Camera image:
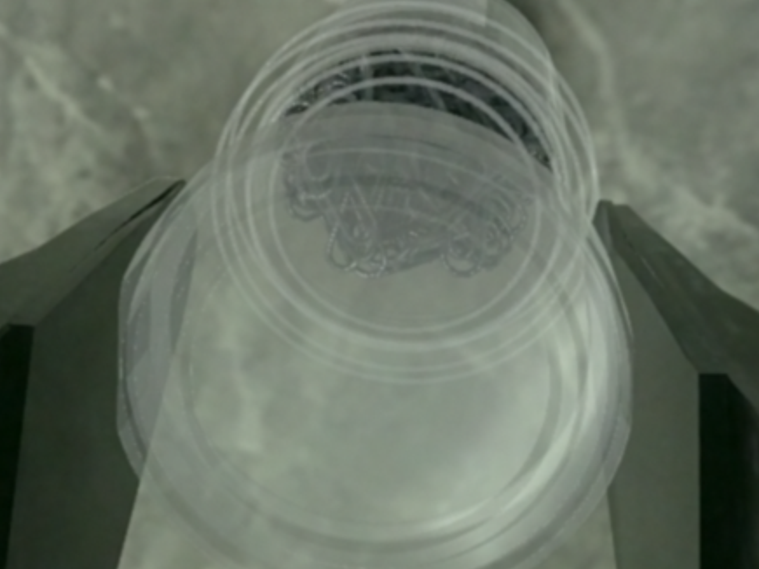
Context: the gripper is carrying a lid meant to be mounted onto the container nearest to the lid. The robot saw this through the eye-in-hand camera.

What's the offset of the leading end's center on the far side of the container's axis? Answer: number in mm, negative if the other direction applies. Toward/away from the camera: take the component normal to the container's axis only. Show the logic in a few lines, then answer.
Leading end at x=377, y=335, container at x=402, y=211
Gap along the axis ≈ 32.3 mm
Pushed straight on, it lands at x=401, y=224
Its miss has a component of 12.8 px away from the camera
Scale that way ≈ 6.11 px/mm
Offset = 12.8 / 6.11 = 2.1 mm
Final answer: 2.1

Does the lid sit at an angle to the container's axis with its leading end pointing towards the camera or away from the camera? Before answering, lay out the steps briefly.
If it were straight, the lid would be seen about 31° from end-on
It's seen about 28° from end-on
Its back end leans 31 - 28 = 3° towards the camera, so its leading end points away from the camera
Final answer: Away

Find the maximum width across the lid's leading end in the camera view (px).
484 px

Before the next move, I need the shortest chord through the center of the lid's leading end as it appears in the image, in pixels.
444 px

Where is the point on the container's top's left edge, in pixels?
x=244, y=176

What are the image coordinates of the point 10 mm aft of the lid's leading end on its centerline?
x=370, y=377

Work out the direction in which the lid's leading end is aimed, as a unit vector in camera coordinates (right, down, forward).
[0.04, -0.21, 0.98]

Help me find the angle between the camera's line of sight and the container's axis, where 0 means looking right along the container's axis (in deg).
24°

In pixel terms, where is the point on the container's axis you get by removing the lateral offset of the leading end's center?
x=379, y=319

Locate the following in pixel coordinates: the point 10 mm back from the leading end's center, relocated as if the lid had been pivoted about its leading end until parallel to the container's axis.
x=367, y=381

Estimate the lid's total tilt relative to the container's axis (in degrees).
3°
